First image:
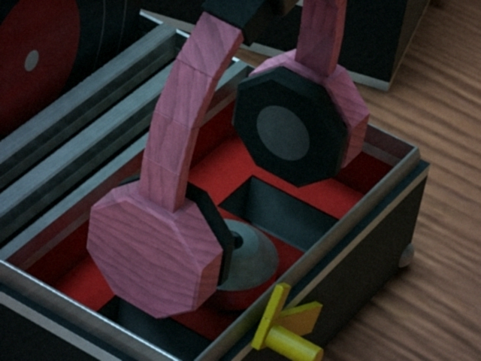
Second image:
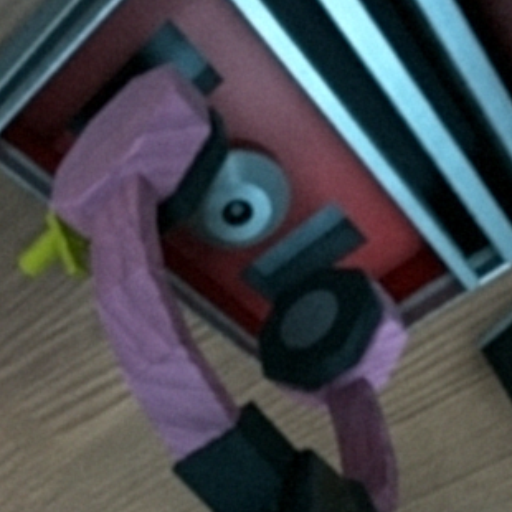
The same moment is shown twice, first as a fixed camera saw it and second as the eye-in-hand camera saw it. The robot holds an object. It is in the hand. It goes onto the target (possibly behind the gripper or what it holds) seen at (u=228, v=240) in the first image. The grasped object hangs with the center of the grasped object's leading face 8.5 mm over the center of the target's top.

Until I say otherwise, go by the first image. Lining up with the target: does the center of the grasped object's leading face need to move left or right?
Right
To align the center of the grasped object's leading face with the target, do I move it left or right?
Right
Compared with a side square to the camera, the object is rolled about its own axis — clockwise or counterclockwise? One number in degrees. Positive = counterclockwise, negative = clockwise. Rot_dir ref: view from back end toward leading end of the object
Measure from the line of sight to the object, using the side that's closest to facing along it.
-27
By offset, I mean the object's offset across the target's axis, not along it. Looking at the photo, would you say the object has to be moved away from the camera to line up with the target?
Yes
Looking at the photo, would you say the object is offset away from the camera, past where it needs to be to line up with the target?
No
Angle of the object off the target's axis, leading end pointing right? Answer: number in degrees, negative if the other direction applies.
0
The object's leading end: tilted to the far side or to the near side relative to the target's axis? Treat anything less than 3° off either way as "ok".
ok
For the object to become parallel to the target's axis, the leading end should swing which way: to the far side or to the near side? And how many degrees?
2° to the near side
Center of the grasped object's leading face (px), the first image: [225, 224]
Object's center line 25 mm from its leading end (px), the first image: [234, 171]
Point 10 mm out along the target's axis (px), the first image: [231, 218]
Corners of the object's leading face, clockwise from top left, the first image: [109, 292], [282, 137], [330, 162], [160, 323]
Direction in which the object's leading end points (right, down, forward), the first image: [-0.13, 0.75, 0.65]
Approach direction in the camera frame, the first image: [-0.13, 0.77, 0.63]
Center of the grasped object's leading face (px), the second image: [237, 220]
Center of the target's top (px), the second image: [237, 213]
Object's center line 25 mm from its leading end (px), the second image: [246, 266]
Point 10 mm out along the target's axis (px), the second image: [241, 229]
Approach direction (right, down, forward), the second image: [-0.11, -0.67, 0.73]
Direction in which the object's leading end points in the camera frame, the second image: [-0.07, -0.67, 0.74]
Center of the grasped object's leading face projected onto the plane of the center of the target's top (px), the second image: [234, 206]
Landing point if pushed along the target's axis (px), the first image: [222, 242]
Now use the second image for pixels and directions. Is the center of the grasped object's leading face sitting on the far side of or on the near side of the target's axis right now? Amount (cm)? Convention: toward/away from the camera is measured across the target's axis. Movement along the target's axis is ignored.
0.3 cm to the near side
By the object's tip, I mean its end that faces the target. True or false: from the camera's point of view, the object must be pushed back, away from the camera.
True
